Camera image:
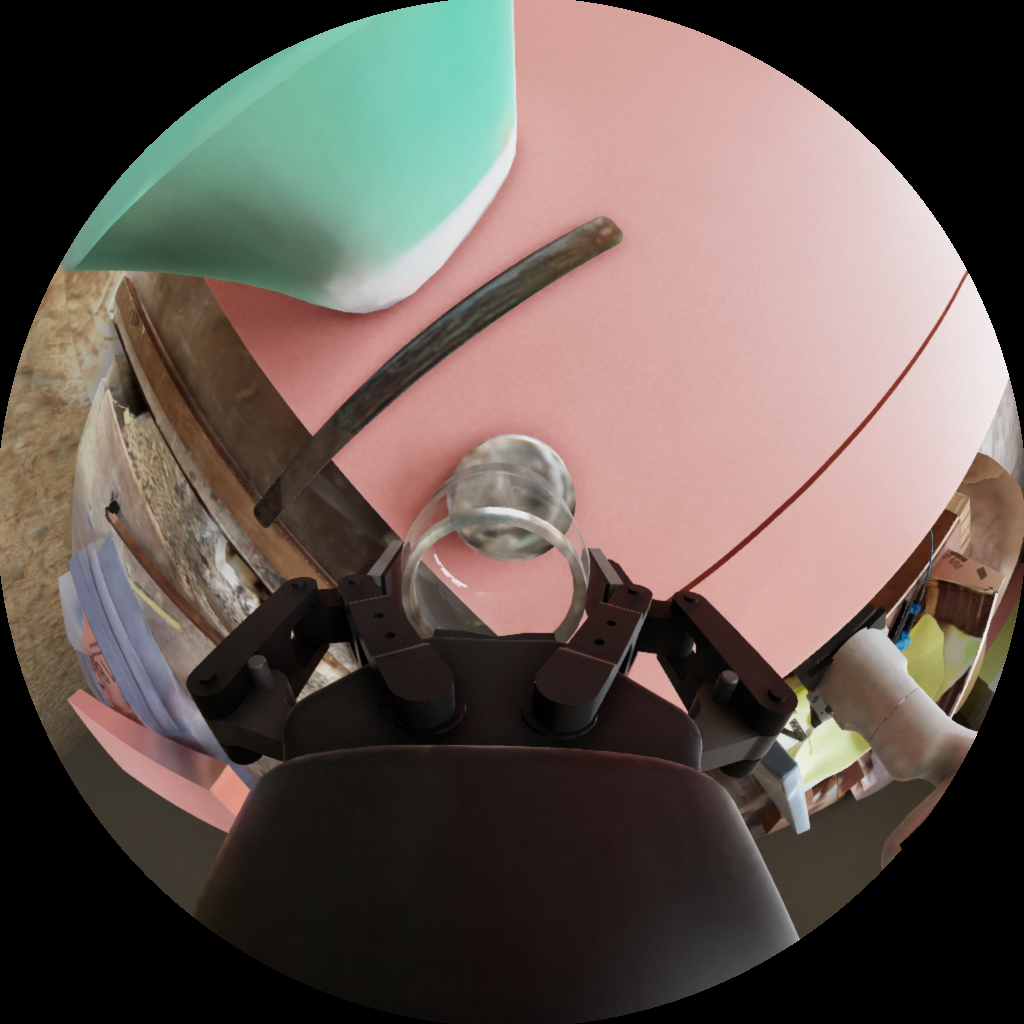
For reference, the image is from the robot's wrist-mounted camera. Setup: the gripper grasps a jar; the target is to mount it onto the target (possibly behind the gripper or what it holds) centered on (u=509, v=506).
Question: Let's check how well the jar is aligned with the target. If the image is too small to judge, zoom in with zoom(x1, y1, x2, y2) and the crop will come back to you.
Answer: zoom(430, 450, 630, 650)
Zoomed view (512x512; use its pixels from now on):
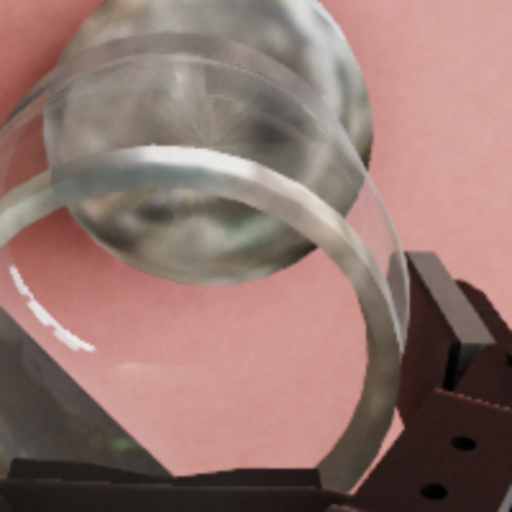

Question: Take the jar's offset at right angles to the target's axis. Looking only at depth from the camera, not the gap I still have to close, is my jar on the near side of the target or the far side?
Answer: It's on the far side.

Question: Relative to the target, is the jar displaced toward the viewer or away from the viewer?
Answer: Away from the viewer

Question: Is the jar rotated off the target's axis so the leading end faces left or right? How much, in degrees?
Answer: 4° left

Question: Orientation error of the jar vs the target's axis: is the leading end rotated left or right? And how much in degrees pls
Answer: 4° left
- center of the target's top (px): [204, 143]
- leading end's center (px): [172, 218]
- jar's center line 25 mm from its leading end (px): [169, 272]
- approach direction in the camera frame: [0.05, -0.32, 0.95]
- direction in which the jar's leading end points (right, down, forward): [-0.01, -0.31, 0.95]
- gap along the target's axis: 10.2 mm
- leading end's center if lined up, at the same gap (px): [201, 159]
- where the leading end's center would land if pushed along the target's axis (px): [177, 199]
